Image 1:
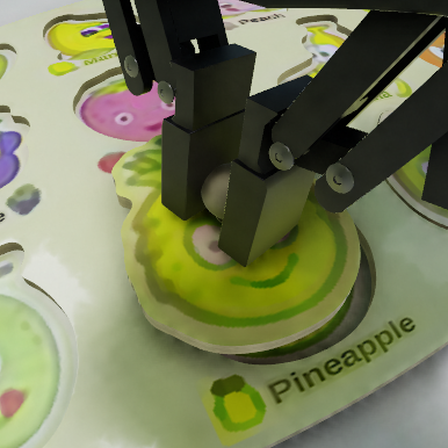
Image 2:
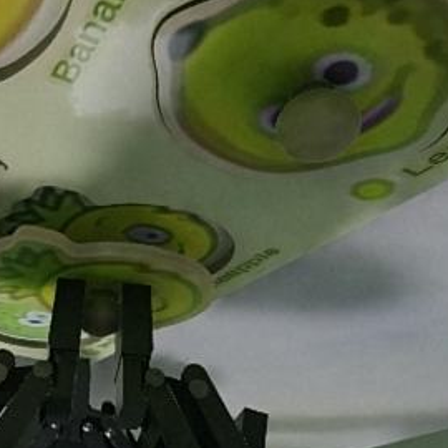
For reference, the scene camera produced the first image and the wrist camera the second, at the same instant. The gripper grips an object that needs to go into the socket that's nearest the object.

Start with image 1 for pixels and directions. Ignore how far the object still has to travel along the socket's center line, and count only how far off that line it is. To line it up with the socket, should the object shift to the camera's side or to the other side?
the other side
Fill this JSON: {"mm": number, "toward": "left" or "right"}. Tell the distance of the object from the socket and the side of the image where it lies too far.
{"mm": 6.8, "toward": "left"}
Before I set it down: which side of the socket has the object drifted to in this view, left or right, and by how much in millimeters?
Left, 6.8 millimeters
